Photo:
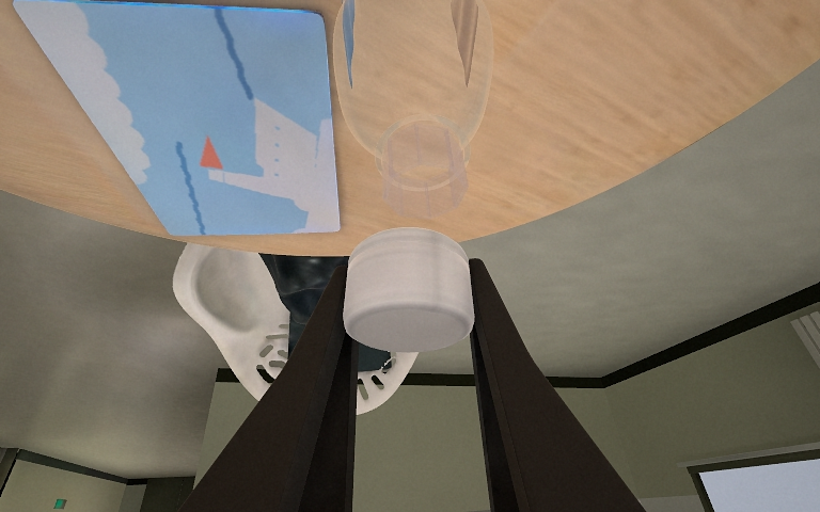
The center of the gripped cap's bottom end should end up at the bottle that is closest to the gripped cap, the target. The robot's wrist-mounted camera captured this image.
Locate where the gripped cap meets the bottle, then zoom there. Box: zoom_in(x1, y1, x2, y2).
zoom_in(250, 130, 500, 380)
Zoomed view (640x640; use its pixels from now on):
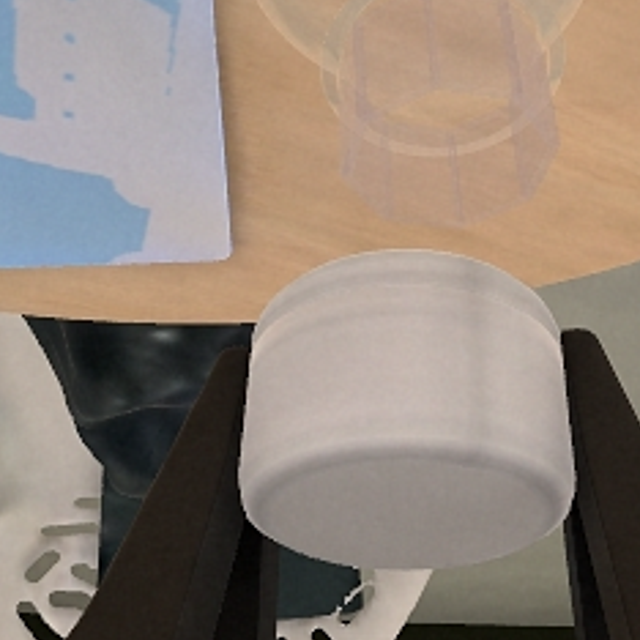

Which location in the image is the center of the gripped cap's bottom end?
(406, 329)

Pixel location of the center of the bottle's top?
(449, 161)

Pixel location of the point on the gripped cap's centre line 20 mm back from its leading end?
(406, 503)

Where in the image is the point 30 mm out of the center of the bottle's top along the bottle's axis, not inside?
(472, 372)

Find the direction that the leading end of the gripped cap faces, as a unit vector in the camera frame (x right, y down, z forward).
[0.00, -0.84, 0.55]

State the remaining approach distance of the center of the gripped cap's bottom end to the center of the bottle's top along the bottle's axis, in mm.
25 mm

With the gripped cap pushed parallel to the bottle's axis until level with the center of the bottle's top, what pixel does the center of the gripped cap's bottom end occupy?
(394, 155)

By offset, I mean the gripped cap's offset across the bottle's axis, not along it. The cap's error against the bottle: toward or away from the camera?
Toward

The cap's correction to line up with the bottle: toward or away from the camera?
Away

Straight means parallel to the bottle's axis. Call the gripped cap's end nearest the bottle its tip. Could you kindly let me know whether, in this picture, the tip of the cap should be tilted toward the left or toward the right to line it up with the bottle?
The tip should be tilted toward the left.

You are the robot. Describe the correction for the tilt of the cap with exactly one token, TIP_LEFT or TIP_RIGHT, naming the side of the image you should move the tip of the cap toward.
TIP_LEFT

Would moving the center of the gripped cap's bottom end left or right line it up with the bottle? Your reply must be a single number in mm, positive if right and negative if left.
+7

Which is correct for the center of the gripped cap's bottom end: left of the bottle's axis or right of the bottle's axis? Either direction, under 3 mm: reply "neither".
left
